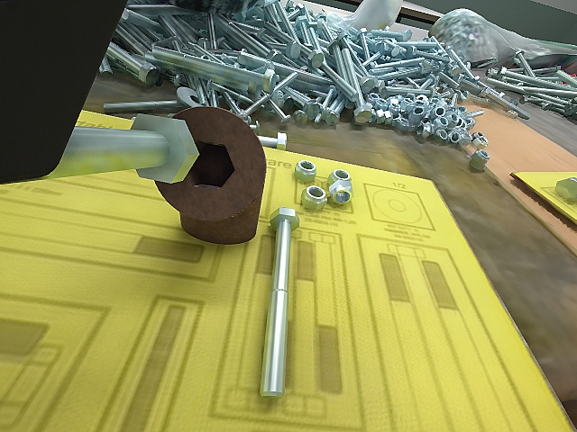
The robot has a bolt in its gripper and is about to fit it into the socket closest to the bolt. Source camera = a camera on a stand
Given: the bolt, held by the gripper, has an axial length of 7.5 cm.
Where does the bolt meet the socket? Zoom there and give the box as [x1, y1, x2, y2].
[40, 70, 270, 300]
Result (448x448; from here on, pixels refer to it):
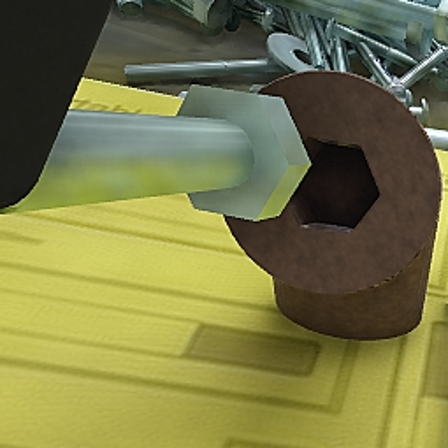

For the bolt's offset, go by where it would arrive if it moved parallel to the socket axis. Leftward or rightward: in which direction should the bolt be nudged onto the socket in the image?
Rightward

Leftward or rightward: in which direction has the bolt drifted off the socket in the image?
Leftward

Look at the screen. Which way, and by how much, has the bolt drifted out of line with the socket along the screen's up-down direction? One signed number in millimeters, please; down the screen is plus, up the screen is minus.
-3.5 mm

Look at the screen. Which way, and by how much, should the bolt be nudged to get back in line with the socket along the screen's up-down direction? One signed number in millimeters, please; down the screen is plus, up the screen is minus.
+3.5 mm

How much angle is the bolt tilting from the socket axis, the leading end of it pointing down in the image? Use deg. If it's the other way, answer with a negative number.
-5

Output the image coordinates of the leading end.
(255, 153)

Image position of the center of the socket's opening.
(329, 186)

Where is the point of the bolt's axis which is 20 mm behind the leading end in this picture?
(96, 157)

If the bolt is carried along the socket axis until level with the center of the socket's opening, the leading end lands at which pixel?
(308, 163)

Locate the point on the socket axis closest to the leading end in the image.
(285, 184)
